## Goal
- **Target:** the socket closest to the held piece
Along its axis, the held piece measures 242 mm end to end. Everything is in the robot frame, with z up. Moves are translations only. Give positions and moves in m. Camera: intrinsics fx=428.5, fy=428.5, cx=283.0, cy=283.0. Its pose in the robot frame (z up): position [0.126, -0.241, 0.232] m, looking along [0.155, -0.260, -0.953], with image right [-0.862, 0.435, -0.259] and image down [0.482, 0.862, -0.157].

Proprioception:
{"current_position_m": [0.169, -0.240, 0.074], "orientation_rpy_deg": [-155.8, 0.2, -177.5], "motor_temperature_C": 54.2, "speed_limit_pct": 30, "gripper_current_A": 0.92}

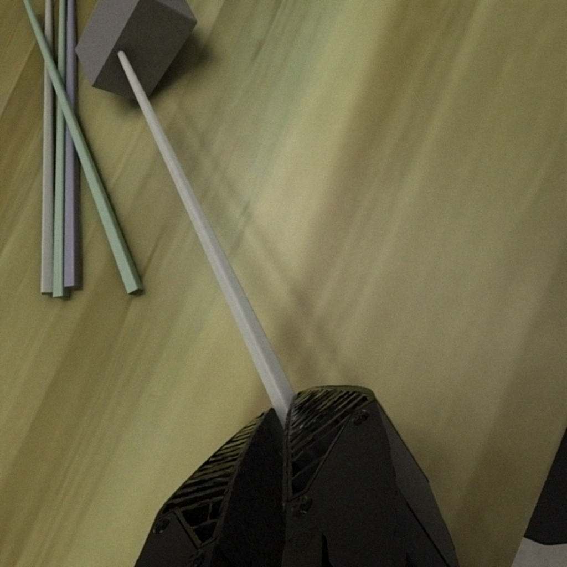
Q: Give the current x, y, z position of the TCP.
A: [0.169, -0.240, 0.074]
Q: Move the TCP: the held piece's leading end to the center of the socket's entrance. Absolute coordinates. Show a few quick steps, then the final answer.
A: Now at [0.169, -0.240, 0.074]
Move by [0.001, -0.001, -0.003]
x: 0.169 + 0.001 = 0.170
y: -0.240 - 0.001 = -0.241
z: 0.074 - 0.003 = 0.071
=> [0.170, -0.241, 0.071]
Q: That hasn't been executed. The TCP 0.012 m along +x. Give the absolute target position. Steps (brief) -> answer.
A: Now at [0.169, -0.240, 0.074]
Move by [0.012, 0.000, 0.000]
x: 0.169 + 0.012 = 0.181
y: -0.240 + 0.000 = -0.240
z: 0.074 + 0.000 = 0.074
=> [0.181, -0.240, 0.074]
